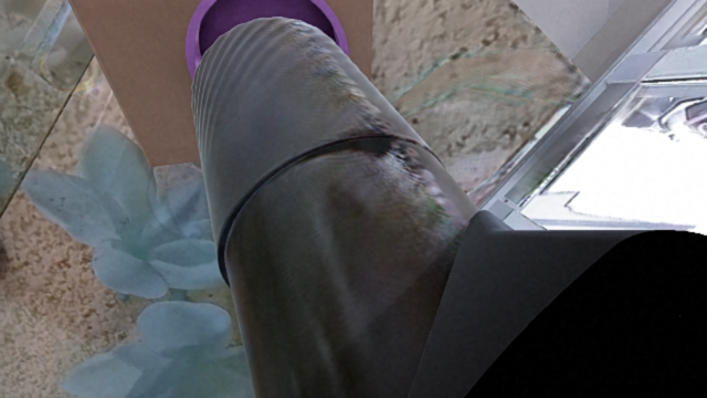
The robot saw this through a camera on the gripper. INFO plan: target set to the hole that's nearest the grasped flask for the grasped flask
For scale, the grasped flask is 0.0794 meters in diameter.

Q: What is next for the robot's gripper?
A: Tilt the grasped flask's back end 10 degrees left, pivoting on its leading end. Move the grasped flask 2 mm left and 4 mm towards the camera. Then push it straight in.
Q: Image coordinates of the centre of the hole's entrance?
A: (271, 65)
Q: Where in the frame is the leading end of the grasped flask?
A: (278, 103)
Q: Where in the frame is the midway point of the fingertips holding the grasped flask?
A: (397, 335)
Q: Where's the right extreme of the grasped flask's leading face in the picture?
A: (352, 93)
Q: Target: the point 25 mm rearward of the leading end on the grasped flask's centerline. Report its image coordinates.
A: (291, 128)
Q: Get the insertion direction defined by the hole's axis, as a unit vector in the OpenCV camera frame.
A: [-0.20, -0.66, 0.72]
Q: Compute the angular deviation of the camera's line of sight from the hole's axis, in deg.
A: 22
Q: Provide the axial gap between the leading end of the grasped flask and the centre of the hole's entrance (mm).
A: 39
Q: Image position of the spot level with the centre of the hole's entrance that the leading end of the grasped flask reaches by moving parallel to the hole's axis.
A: (275, 71)
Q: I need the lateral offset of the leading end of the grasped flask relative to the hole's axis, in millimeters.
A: 4
